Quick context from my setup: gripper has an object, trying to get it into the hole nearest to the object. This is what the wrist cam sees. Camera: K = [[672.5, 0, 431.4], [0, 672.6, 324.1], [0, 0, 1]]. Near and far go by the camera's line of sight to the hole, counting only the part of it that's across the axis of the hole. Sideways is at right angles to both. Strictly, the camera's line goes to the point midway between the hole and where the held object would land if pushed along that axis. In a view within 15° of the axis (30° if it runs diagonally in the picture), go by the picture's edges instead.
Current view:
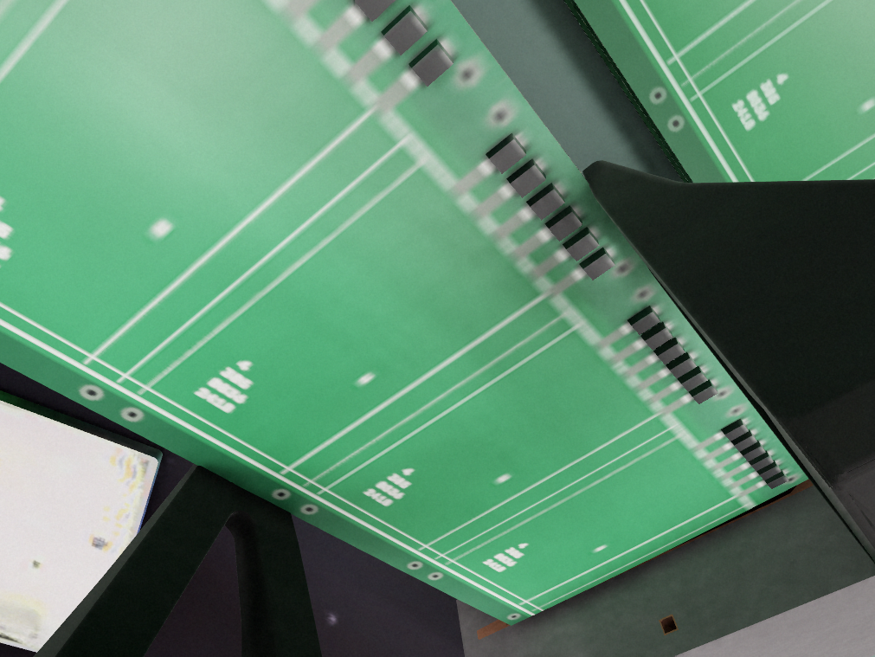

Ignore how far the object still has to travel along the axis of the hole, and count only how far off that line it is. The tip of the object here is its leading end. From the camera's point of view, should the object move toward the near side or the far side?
Toward the far side.
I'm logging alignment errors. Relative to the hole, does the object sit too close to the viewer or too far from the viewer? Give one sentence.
It sits too close to the viewer.
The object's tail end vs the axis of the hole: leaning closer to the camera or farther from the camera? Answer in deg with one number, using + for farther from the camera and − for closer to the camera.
1
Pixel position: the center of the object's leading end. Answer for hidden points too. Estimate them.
(647, 556)
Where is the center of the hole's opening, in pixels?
(641, 554)
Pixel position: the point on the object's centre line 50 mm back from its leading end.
(532, 466)
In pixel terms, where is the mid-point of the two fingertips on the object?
(407, 336)
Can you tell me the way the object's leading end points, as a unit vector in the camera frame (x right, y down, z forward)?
[0.63, 0.54, 0.56]
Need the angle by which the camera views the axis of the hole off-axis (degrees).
31 degrees
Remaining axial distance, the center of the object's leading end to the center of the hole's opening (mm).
2.2 mm
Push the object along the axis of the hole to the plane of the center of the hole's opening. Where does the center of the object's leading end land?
(651, 559)
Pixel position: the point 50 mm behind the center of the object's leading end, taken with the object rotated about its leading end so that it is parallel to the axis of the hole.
(534, 468)
